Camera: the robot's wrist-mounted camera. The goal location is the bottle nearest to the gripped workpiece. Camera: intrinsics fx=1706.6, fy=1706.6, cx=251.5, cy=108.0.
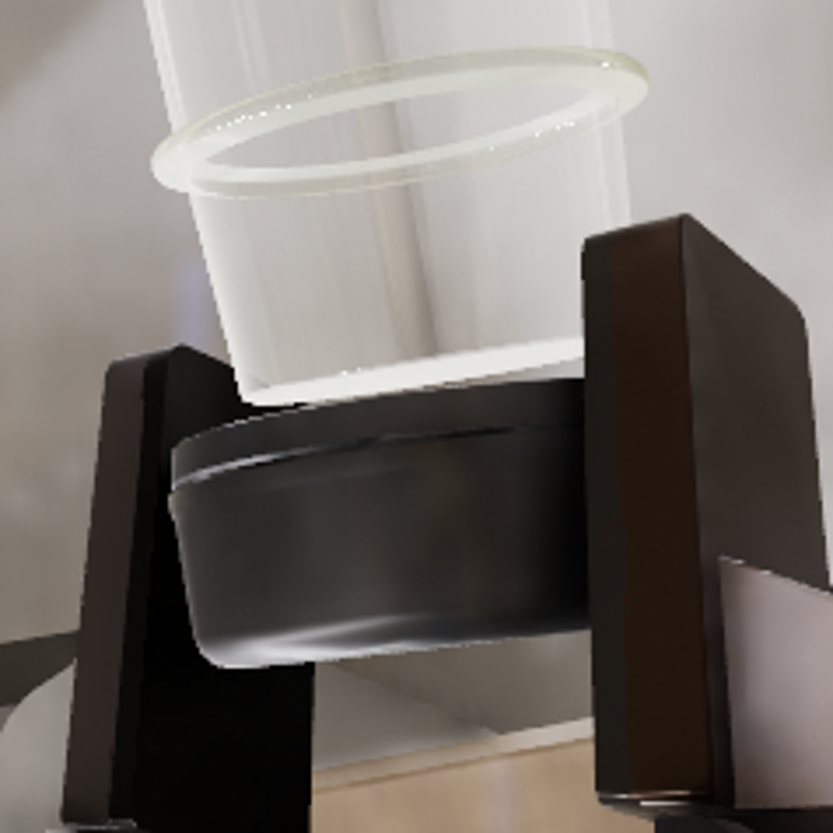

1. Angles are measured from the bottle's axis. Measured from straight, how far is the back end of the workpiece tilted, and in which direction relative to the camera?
4.7°, toward the camera
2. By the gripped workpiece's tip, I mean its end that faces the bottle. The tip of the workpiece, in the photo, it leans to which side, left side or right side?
right
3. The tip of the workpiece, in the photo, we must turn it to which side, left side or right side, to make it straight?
left
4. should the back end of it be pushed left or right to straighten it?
right
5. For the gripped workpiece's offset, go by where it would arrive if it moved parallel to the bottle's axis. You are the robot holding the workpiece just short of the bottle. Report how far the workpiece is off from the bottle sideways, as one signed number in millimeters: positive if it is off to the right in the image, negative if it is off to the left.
-1.7 mm
